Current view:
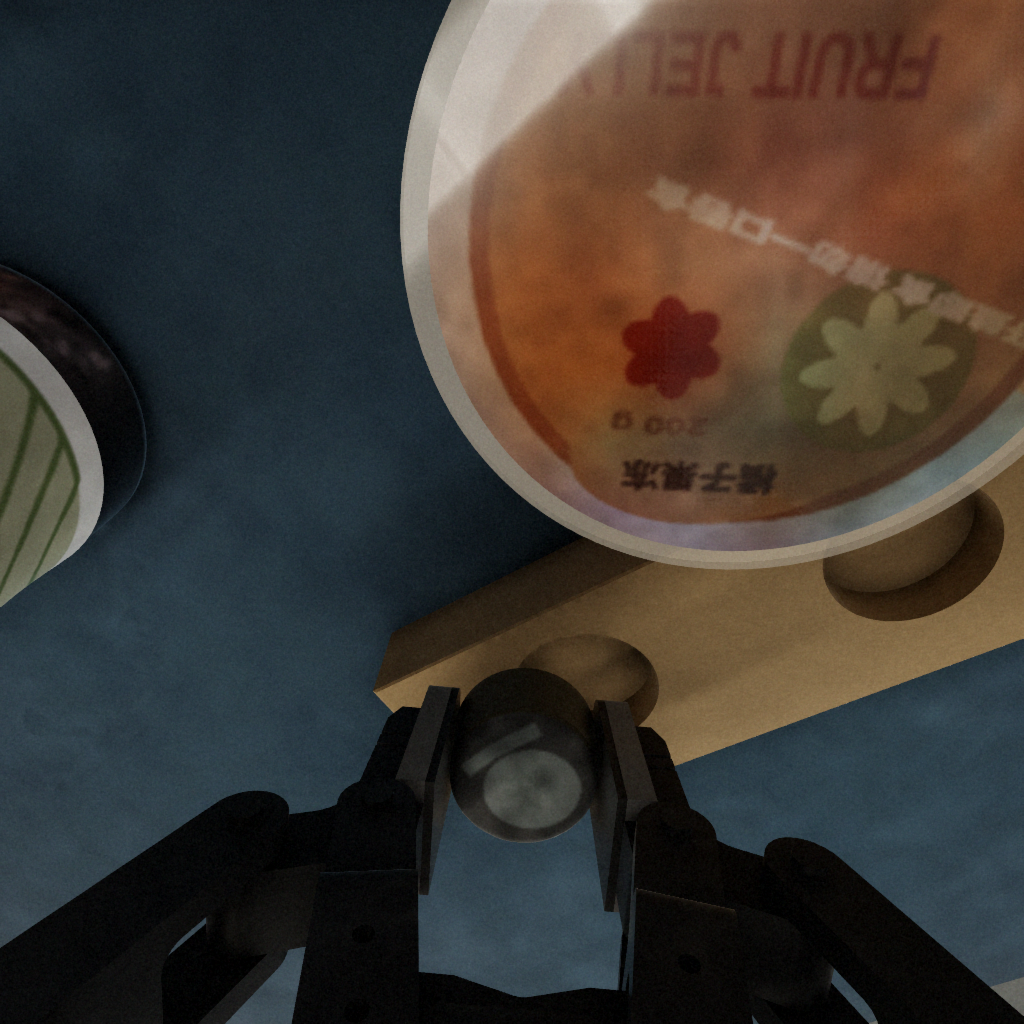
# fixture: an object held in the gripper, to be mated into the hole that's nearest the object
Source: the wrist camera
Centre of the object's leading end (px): (524, 732)
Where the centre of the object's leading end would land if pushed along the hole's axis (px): (527, 685)
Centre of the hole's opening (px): (585, 690)
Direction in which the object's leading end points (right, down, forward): [0.04, -0.21, 0.98]
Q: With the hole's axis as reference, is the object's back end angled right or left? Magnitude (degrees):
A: Right, 1°
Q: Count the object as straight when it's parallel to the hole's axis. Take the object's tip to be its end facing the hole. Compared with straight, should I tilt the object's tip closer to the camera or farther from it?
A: Closer to the camera.
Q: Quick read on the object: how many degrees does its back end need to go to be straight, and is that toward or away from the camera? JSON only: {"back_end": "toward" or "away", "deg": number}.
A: {"back_end": "away", "deg": 17}
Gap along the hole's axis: 14.5 mm
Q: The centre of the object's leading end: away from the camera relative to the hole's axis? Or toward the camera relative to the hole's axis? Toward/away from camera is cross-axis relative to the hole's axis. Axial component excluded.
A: Toward
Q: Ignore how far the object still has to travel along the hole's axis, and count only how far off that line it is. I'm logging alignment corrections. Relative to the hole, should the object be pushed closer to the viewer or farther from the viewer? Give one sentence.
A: It should be pushed farther from the viewer.
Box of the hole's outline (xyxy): [512, 633, 658, 742]
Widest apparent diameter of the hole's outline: 146 px
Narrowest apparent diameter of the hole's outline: 108 px
